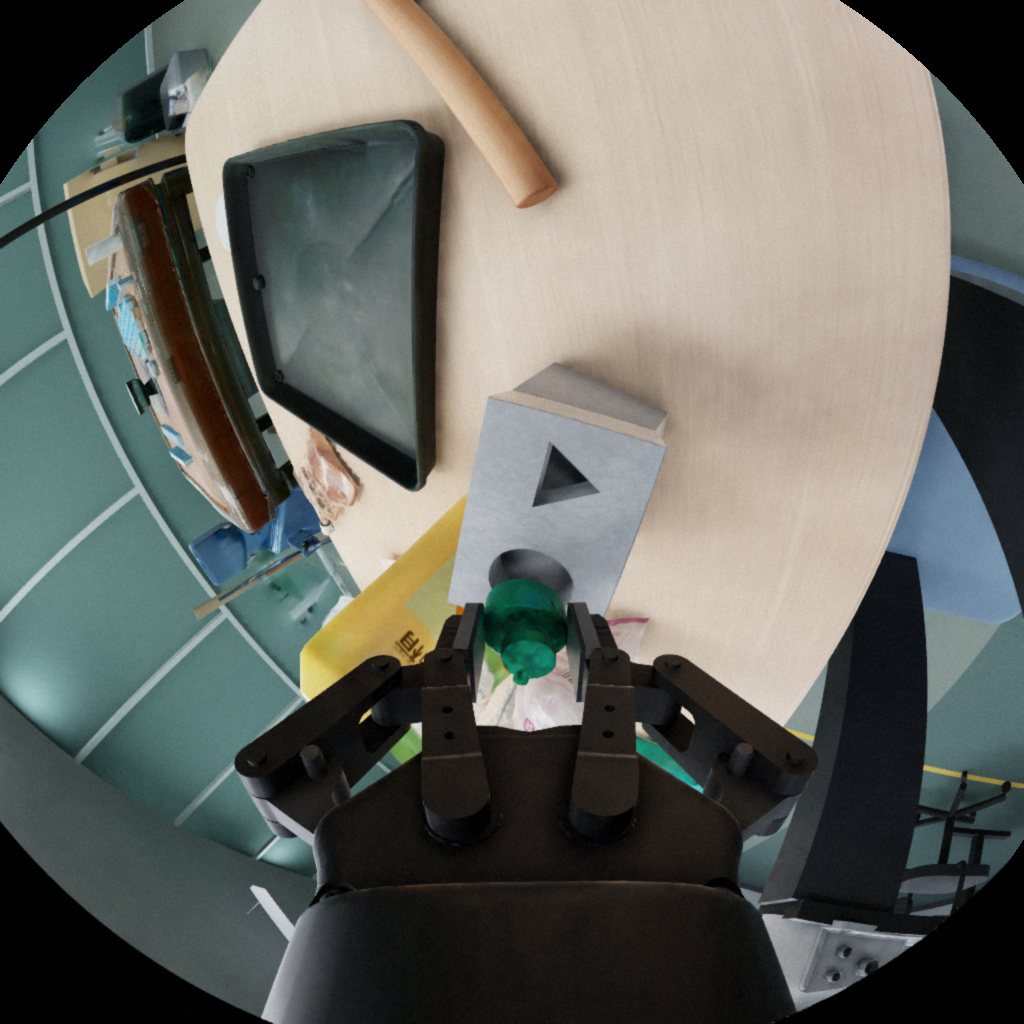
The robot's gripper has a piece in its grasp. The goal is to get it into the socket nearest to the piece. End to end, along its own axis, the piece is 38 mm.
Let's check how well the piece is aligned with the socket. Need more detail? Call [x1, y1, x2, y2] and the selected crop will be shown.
[460, 530, 630, 700]
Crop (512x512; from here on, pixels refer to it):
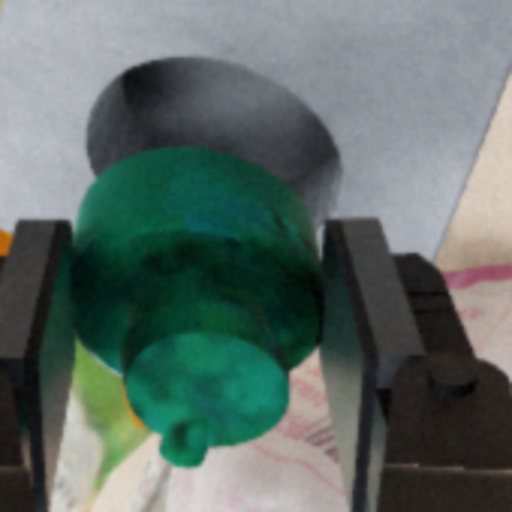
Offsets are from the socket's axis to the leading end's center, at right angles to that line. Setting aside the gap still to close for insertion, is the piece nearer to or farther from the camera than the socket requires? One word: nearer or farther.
farther
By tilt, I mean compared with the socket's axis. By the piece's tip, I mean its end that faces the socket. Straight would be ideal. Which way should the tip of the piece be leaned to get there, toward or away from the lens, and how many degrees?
Toward the lens, 5.7°
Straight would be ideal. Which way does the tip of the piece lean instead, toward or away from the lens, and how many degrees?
Away from the lens, 5.7°
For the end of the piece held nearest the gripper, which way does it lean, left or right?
right
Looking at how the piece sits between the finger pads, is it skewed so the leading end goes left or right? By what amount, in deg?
1.5° left
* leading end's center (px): (196, 238)
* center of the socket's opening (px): (213, 160)
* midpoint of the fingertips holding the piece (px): (198, 305)
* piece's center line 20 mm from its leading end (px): (201, 316)
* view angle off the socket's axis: 31.1°
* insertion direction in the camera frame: [0.22, -0.33, 0.92]
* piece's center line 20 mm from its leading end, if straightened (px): (167, 319)
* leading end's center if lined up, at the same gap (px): (195, 208)
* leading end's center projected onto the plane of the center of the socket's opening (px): (213, 189)
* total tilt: 13.0°
